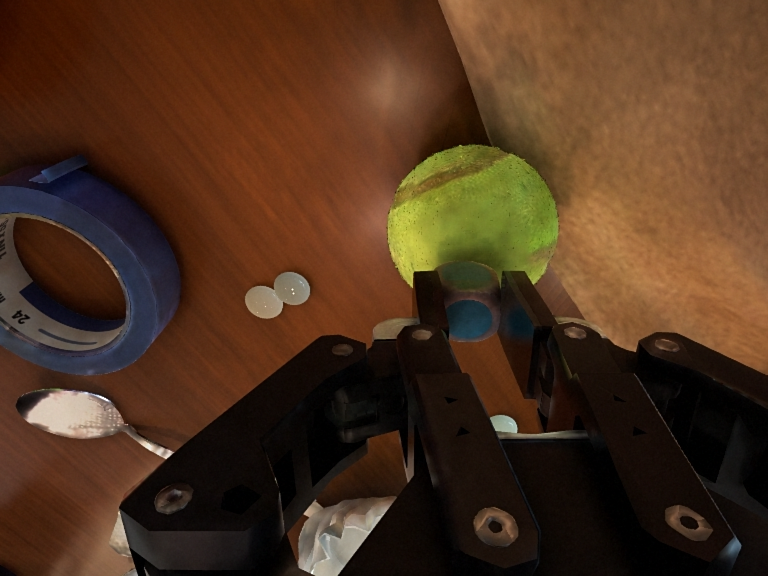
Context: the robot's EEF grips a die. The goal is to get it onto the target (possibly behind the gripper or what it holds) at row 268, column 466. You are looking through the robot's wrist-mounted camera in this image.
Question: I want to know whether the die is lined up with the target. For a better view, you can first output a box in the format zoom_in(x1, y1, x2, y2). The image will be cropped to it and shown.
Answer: zoom_in(410, 230, 520, 340)
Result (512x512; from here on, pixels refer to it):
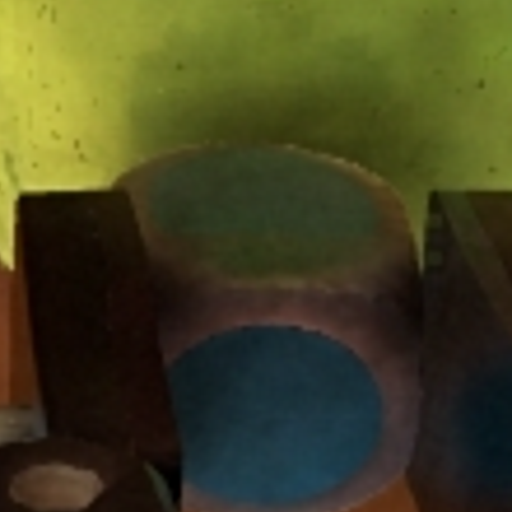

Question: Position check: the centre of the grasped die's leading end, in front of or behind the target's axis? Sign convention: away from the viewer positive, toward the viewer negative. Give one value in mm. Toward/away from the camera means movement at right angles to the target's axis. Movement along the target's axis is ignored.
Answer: 2.1

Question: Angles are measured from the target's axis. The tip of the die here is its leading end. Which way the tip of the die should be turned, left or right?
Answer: It should be turned to the right.

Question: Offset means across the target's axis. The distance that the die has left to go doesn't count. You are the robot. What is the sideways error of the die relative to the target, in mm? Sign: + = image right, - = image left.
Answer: -0.9 mm

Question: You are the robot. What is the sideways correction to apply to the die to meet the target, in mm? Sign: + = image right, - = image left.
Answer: +0.9 mm

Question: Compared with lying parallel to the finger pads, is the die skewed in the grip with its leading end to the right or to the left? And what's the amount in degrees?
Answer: 1° right

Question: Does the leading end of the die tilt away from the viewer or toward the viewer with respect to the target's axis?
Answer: away

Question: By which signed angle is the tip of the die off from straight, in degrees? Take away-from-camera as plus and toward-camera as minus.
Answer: +3°
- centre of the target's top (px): (261, 181)
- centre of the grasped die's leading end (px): (239, 251)
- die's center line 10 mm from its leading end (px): (258, 324)
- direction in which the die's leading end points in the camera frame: [0.00, -0.50, 0.87]
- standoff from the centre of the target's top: 6.5 mm
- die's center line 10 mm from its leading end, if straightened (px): (229, 327)
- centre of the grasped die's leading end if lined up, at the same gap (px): (255, 227)
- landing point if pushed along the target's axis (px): (245, 204)
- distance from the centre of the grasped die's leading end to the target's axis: 2.3 mm
